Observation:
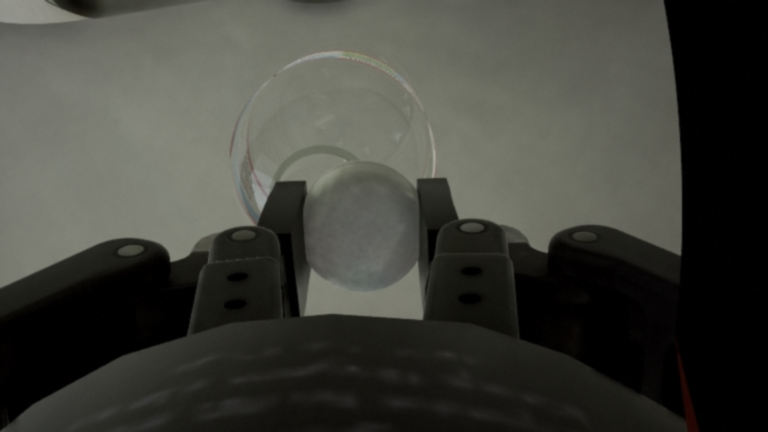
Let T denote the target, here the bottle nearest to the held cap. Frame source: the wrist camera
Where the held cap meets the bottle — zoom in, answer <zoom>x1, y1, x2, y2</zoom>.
<zoom>270, 70, 550, 350</zoom>
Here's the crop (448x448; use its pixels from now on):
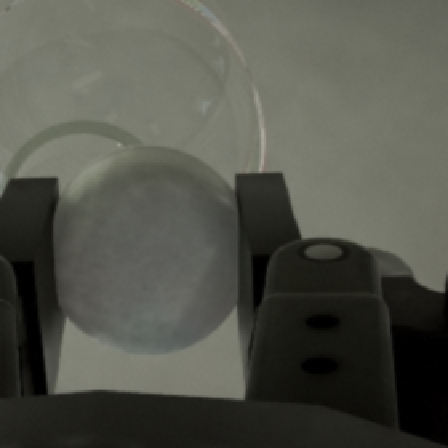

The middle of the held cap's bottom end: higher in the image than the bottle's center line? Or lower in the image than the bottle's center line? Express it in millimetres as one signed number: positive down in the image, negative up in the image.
-1

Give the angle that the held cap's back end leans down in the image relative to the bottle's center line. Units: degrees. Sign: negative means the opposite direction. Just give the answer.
1
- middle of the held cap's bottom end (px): x=148, y=240
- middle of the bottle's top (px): x=80, y=223
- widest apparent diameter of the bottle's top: 147 px
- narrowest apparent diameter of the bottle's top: 139 px
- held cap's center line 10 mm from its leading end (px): x=147, y=260
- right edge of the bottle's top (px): x=154, y=222
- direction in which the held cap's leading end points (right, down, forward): [0.00, -0.28, 0.96]

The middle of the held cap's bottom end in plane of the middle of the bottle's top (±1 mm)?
no
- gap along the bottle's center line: 12 mm
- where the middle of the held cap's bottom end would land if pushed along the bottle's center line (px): x=150, y=219
